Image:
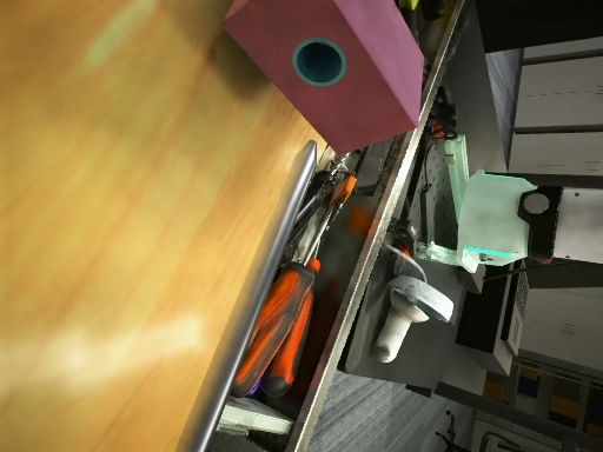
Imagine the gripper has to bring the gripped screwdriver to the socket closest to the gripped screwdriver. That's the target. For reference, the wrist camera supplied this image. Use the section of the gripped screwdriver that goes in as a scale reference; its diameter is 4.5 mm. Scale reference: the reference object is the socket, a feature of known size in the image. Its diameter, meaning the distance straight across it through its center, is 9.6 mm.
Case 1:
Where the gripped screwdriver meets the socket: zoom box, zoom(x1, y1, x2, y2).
zoom(200, 0, 570, 370)
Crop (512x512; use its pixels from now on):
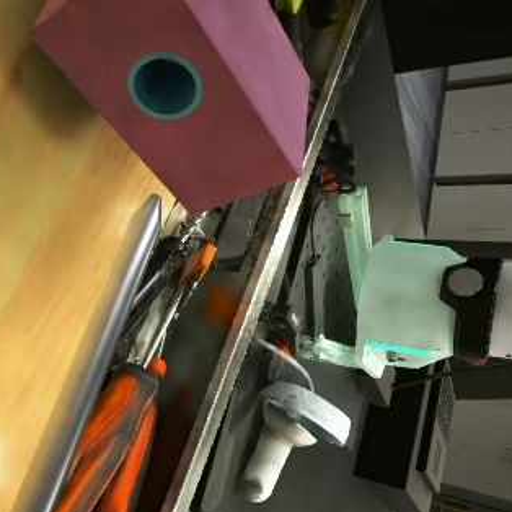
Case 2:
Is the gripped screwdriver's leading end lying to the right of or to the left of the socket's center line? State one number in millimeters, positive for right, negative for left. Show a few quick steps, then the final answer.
Leading end at [156, 196], socket at [164, 88]
Gap along the axis ≈ 20.6 mm
Pushed straight in, it lands at [182, 98]
Its miss has a component of 20.3 px right
Scale that way ≈ 6.54 px/mm
Offset = 20.3 / 6.54 = 3.1 mm
Final answer: +3.1
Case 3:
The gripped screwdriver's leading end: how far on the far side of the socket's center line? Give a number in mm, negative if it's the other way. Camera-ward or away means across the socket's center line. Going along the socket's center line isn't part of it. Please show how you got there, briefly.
Leading end at [156, 196], socket at [164, 88]
Gap along the axis ≈ 20.6 mm
Pushed straight in, it lands at [182, 98]
Its miss has a component of 4.8 px to the far side
Scale that way ≈ 5.64 px/mm
Offset = 4.8 / 5.64 = 0.9 mm
Final answer: +0.9
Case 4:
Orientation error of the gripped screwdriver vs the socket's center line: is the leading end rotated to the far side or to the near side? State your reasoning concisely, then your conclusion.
If it were straight, the gripped screwdriver would be seen about 48° from end-on
It's seen about 58° from end-on
Its rear end leans 58 - 48 = 10° to the far side, so its leading end points to the near side
Final answer: near side
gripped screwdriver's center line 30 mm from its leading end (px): [70, 407]
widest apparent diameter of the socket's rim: 64 px
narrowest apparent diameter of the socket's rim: 55 px
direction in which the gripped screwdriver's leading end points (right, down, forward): [0.34, -0.88, 0.33]
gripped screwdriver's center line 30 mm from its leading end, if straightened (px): [100, 405]
